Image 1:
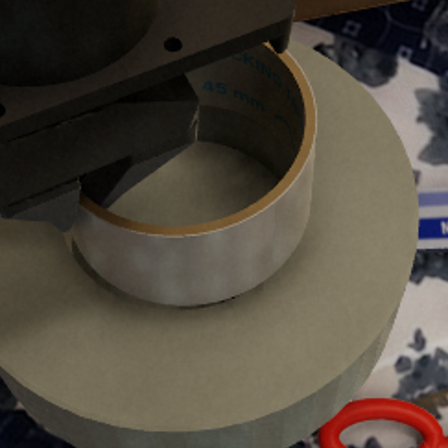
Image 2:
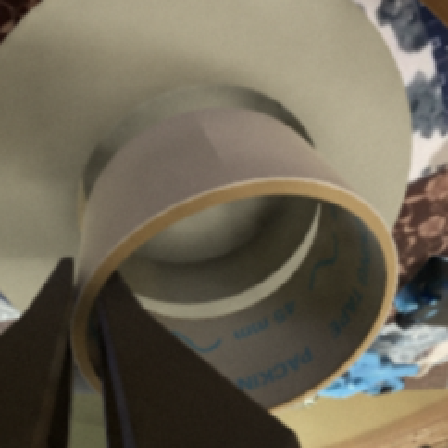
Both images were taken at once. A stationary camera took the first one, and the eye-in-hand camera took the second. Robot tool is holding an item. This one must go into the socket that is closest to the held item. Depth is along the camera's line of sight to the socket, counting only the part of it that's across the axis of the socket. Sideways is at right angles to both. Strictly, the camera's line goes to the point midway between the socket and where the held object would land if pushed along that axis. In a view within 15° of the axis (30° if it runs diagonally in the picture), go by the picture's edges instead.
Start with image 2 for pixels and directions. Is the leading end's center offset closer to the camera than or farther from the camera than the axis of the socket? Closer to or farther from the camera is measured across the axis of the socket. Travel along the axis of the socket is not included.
Farther
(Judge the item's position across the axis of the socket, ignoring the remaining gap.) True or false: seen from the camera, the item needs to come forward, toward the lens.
True
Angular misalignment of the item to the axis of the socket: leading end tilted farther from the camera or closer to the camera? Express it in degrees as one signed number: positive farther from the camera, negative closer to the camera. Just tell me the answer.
1
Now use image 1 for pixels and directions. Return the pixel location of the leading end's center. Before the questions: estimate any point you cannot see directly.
(189, 195)
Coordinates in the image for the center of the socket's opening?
(181, 199)
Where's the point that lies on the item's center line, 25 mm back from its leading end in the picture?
(184, 153)
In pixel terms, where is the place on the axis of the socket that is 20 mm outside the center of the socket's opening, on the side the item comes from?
(178, 168)
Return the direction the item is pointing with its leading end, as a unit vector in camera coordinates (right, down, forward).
[0.01, 0.50, 0.86]
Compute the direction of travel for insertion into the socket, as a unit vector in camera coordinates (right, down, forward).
[0.00, 0.49, 0.87]
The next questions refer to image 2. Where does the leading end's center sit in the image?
(212, 233)
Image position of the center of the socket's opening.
(205, 210)
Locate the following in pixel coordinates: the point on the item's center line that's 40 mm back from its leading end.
(241, 321)
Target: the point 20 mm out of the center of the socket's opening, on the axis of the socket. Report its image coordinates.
(217, 245)
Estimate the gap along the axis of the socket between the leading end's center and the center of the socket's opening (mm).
7.6 mm
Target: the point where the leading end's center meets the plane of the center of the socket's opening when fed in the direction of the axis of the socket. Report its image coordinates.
(207, 220)
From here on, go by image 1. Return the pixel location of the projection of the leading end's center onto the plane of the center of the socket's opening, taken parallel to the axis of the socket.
(190, 206)
